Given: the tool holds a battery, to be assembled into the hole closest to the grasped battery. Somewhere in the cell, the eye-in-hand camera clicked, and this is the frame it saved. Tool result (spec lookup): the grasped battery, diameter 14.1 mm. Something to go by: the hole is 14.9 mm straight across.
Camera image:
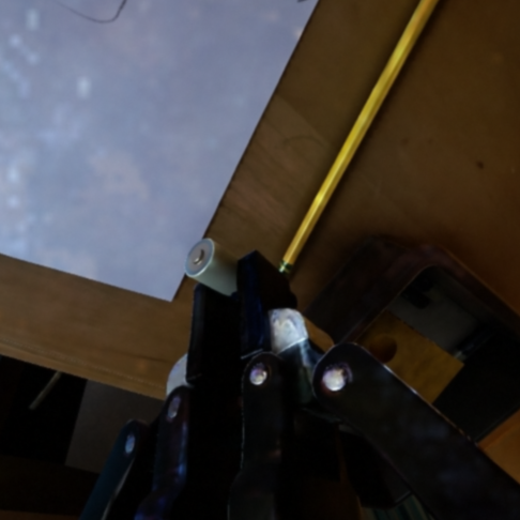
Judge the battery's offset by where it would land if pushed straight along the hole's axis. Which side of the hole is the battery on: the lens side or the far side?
the far side

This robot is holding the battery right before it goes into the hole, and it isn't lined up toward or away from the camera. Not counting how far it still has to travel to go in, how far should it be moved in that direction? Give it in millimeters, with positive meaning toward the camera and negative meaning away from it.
+7.9 mm

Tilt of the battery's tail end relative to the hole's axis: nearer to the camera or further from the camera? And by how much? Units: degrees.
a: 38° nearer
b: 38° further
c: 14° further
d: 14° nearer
d

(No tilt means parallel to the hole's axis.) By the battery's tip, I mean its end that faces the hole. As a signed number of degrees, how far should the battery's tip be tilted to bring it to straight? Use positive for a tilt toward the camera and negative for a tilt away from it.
+14°

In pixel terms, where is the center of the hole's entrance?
[382, 348]

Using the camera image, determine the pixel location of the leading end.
[283, 306]

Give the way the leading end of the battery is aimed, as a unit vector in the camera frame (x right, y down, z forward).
[0.63, 0.43, 0.65]

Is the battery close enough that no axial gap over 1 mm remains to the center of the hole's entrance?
no

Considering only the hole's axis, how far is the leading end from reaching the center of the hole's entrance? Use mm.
56.9 mm

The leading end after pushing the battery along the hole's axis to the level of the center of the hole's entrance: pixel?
[365, 351]
